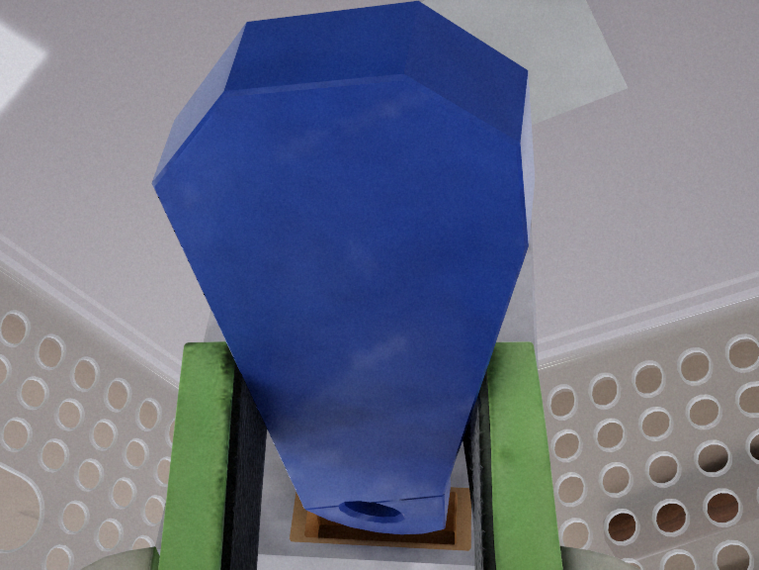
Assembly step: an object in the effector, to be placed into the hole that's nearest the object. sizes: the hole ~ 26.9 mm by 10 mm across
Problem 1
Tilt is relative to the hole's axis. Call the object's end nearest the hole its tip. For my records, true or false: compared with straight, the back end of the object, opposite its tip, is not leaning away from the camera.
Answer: True

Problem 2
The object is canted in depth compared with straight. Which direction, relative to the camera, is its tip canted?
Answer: Away from the camera

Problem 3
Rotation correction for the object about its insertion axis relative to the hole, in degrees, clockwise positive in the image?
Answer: -6

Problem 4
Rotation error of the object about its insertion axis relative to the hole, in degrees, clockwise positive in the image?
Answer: +6

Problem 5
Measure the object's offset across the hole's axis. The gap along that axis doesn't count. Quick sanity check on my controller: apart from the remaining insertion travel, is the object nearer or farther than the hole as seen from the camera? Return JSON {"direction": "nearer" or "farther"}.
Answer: {"direction": "nearer"}

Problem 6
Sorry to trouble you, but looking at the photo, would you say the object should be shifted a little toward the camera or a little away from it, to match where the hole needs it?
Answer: away

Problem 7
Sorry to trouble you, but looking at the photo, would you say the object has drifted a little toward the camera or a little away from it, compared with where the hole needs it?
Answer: toward

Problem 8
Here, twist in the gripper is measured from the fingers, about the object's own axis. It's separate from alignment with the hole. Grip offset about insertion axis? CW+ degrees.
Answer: +10°

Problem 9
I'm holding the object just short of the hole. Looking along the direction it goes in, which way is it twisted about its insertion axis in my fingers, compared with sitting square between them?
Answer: Clockwise

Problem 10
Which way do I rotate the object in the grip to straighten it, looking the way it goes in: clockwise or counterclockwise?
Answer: counterclockwise
